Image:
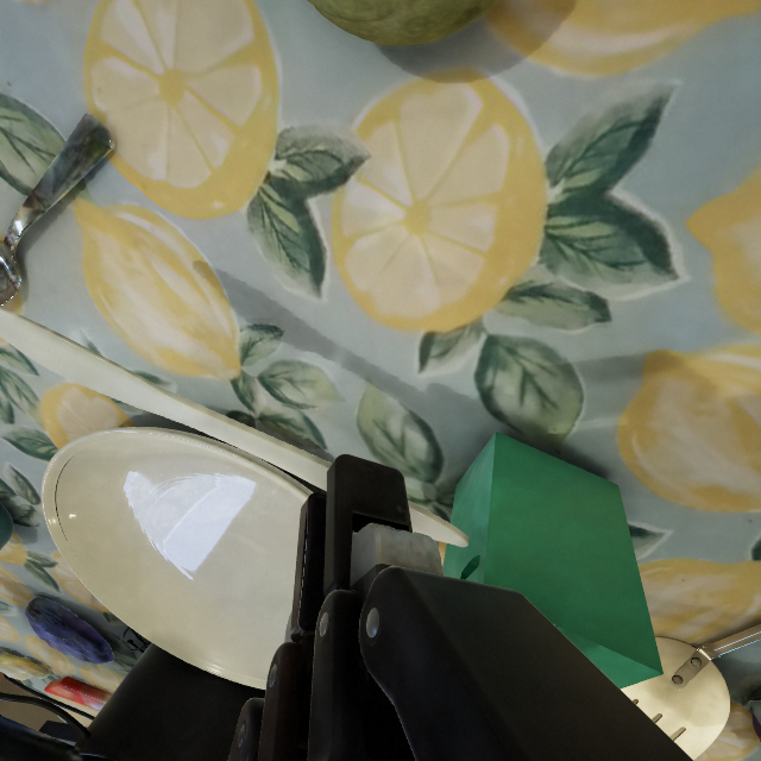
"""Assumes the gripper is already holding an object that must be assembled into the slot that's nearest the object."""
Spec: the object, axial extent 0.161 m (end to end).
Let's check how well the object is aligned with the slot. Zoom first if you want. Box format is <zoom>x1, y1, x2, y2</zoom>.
<zoom>360, 470, 510, 620</zoom>
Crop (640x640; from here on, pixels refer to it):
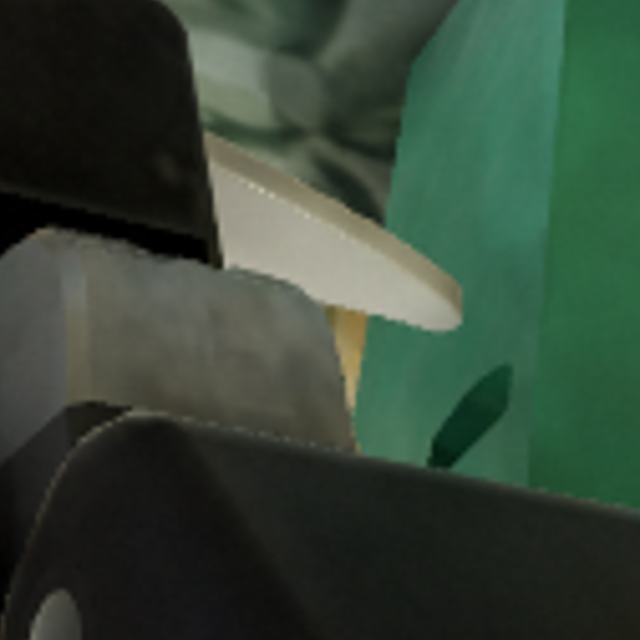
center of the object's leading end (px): [455, 311]
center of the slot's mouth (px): [468, 419]
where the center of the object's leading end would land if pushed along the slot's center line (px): [521, 341]
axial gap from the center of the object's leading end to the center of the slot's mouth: 5.3 mm
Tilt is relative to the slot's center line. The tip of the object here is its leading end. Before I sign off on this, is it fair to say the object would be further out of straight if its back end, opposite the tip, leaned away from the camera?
No
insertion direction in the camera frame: [0.92, 0.40, -0.03]
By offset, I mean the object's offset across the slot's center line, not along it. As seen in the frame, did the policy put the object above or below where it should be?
Above
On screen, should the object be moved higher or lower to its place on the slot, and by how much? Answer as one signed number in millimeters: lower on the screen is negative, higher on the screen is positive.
-6.7 mm
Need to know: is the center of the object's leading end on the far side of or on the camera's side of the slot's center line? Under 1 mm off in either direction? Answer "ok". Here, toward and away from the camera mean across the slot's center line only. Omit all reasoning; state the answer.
camera's side
